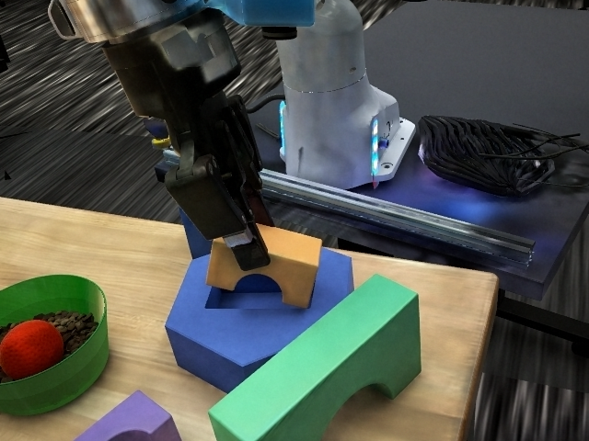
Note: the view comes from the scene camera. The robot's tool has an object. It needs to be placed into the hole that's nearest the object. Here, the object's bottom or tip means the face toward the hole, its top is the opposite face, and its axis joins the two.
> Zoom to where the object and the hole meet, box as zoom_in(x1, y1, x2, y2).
zoom_in(130, 180, 370, 420)
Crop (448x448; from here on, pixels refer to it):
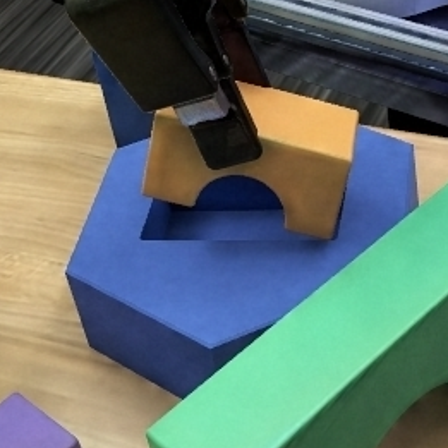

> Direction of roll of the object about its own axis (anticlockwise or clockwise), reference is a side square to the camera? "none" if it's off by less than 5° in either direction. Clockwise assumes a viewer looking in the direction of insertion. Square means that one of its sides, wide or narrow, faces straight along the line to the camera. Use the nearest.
none

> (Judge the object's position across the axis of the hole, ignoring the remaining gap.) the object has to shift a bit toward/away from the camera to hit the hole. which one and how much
away, 9.3 mm

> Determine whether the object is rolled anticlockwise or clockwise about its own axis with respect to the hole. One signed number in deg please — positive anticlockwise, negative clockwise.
2

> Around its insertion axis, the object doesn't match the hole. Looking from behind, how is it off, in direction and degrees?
Counter-clockwise by 2°

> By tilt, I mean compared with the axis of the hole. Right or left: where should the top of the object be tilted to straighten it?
left

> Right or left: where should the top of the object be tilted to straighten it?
left
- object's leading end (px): [242, 192]
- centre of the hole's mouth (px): [246, 204]
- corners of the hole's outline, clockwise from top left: [162, 172], [348, 169], [338, 239], [138, 240]
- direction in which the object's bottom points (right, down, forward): [-0.23, 0.84, 0.49]
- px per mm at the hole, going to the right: 2.4
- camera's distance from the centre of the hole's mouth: 49.0 cm
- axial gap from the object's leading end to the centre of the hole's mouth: 14.5 mm
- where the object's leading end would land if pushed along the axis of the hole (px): [248, 219]
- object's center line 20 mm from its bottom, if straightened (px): [235, 153]
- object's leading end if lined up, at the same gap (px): [240, 177]
